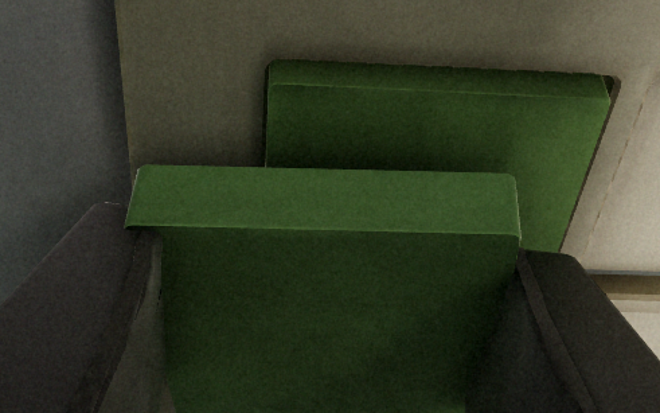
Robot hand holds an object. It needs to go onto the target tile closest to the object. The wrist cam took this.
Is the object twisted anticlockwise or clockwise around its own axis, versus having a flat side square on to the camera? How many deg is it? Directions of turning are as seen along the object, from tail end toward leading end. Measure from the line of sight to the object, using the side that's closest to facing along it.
3.3 degrees anticlockwise
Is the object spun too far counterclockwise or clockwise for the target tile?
Counterclockwise
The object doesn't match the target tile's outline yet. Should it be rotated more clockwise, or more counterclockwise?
It should be rotated more clockwise.
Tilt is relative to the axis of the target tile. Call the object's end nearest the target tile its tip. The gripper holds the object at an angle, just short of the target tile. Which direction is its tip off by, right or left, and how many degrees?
Right, 4.2 degrees
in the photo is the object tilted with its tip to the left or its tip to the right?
right
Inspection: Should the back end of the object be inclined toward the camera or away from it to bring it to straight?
The back end should be inclined 3.1° toward the camera.
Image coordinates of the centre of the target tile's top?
x=419, y=212
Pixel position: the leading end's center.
x=329, y=279
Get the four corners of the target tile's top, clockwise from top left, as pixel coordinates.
x=266, y=81, x=616, y=99, x=538, y=312, x=258, y=305
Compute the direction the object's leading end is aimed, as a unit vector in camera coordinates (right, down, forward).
[0.03, -0.74, 0.67]
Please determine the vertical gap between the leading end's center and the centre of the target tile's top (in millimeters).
6.7
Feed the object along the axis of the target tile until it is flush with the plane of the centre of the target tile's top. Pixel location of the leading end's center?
x=328, y=214
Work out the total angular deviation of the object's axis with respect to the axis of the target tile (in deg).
5.2
